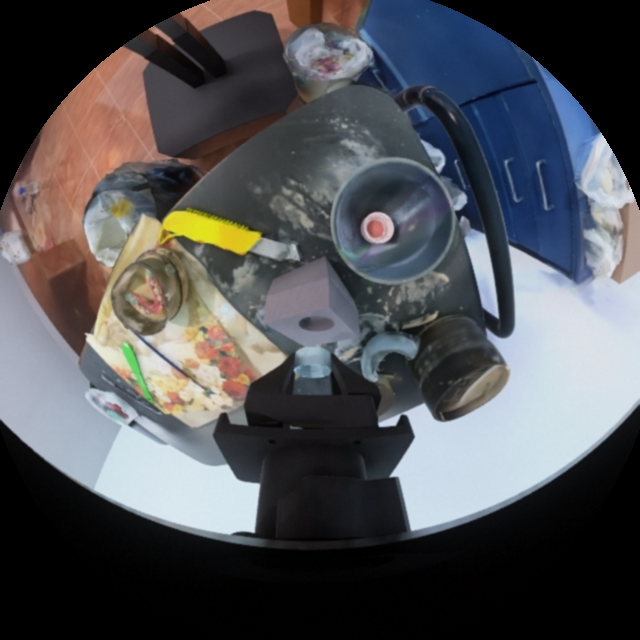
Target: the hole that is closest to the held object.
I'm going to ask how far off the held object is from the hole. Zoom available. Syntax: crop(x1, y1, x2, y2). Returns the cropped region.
crop(250, 280, 370, 400)
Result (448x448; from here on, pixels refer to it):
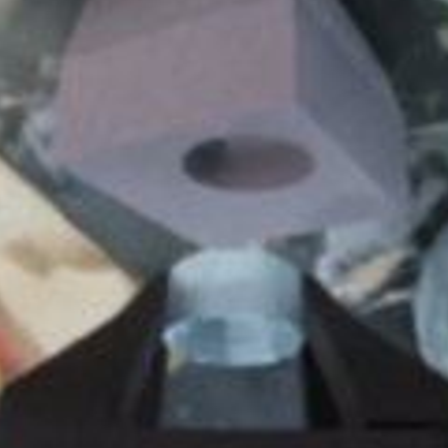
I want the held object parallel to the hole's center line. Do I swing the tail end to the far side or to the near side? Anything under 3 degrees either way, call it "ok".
far side
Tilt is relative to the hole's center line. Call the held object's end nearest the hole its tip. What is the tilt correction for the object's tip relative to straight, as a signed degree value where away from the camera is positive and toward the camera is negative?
-9°
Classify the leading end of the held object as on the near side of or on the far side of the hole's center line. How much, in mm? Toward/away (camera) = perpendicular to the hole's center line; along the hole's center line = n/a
Unclear from this view: somewhere between 12.0 mm to the near side and 2.0 mm to the near side. I'd look again from closer, or from another side.
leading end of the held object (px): (234, 276)
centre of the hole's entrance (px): (248, 165)
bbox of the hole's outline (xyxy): [181, 135, 316, 191]
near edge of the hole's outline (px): (249, 135)
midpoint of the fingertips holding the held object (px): (234, 295)
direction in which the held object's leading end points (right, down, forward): [-0.01, -0.83, 0.56]
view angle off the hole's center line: 65 degrees
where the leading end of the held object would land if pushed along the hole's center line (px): (236, 155)
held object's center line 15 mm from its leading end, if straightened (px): (233, 340)
